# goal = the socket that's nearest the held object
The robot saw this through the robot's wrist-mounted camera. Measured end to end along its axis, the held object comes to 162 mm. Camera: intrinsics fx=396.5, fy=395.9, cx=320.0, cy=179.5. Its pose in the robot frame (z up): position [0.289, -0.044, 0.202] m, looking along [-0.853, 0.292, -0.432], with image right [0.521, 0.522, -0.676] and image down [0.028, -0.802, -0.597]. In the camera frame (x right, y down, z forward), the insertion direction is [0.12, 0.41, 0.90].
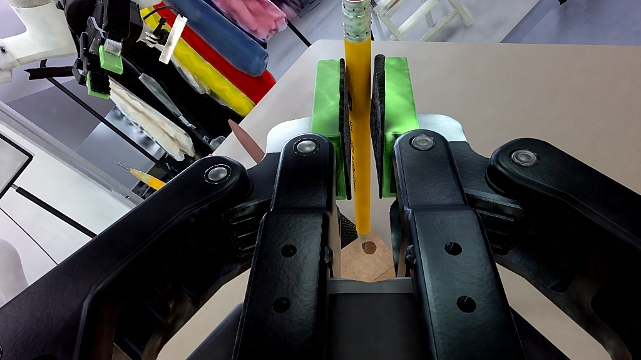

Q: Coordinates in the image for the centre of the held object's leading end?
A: [363, 248]

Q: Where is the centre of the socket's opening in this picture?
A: [369, 247]

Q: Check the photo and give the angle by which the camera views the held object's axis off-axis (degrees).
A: 23.2°

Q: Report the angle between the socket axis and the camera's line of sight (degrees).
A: 14.5°

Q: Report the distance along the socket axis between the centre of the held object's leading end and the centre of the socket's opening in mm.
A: Can't tell exactly from nearly end-on: roughly 1 to 26 mm. A side view would settle it.

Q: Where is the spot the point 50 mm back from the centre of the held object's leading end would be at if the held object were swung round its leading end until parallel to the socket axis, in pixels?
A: [361, 220]

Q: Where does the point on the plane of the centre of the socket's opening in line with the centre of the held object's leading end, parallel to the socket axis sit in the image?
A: [363, 250]

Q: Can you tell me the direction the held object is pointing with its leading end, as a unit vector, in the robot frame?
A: [-0.64, -0.14, -0.75]

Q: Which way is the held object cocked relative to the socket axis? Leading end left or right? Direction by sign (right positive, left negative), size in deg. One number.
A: -1.0

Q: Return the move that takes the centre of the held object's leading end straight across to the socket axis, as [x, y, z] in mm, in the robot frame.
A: [1.5, 3.1, -1.4]

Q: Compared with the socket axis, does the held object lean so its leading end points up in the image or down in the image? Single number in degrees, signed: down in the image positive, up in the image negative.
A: 8.8

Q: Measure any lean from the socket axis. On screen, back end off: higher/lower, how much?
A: Higher, 8.8°

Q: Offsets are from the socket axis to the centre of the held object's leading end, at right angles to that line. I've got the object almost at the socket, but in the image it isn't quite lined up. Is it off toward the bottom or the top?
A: bottom

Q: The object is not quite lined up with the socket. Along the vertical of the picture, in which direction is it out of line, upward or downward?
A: Downward

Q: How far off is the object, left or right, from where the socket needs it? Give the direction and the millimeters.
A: 3 mm left
